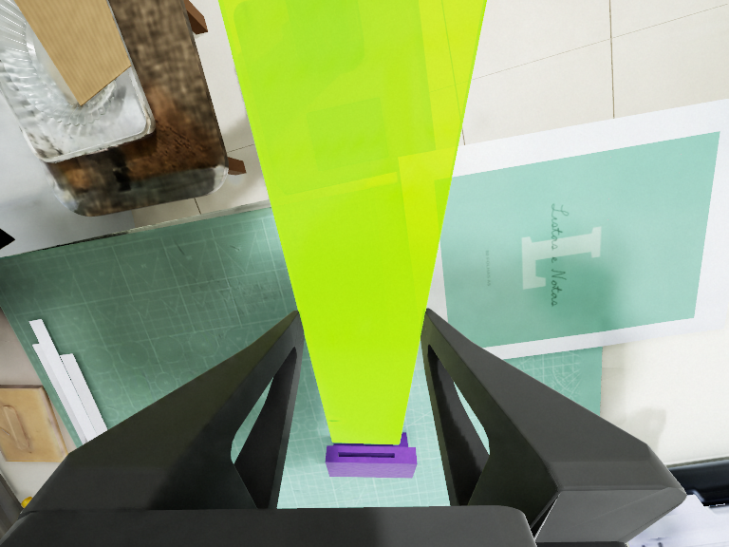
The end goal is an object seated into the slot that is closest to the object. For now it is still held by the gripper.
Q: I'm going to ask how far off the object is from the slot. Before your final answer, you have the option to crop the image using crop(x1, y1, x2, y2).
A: crop(250, 260, 490, 500)
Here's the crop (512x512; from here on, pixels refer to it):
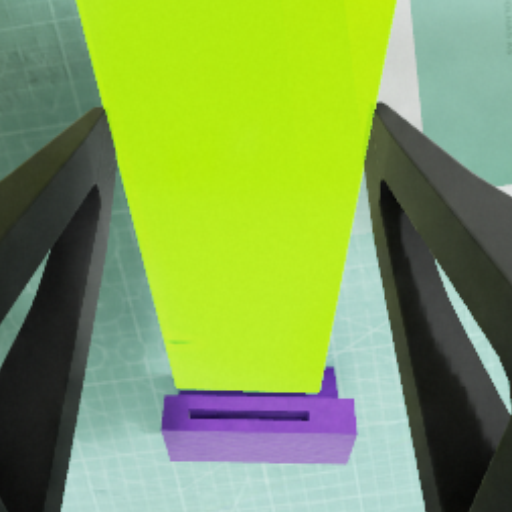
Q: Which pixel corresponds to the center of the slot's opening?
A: [248, 415]
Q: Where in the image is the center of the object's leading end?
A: [247, 386]
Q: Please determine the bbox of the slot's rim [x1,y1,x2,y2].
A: [187, 409, 309, 420]
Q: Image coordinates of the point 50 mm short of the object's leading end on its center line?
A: [245, 327]
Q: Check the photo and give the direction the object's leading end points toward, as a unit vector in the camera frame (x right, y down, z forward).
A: [0.01, 0.74, 0.67]
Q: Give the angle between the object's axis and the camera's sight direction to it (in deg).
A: 17.5°
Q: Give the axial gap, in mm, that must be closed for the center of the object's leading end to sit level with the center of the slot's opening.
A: Unclear at this size: probably 40 to 71 mm. A closer look would help.
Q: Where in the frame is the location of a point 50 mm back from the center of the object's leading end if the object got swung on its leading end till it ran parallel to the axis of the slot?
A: [246, 324]
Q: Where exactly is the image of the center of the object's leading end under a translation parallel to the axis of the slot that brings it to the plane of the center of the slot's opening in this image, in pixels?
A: [248, 435]
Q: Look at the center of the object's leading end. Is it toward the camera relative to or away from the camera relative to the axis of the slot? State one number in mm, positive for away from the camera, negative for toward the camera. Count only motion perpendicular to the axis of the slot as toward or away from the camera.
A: -7
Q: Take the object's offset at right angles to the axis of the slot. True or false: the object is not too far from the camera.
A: True
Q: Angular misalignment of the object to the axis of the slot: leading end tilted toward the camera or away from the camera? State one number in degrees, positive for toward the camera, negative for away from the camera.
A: -0.8
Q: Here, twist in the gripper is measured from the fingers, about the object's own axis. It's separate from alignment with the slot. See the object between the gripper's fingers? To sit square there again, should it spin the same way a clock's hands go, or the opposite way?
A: It should spin the opposite way to a clock's hands, by 2.5°.
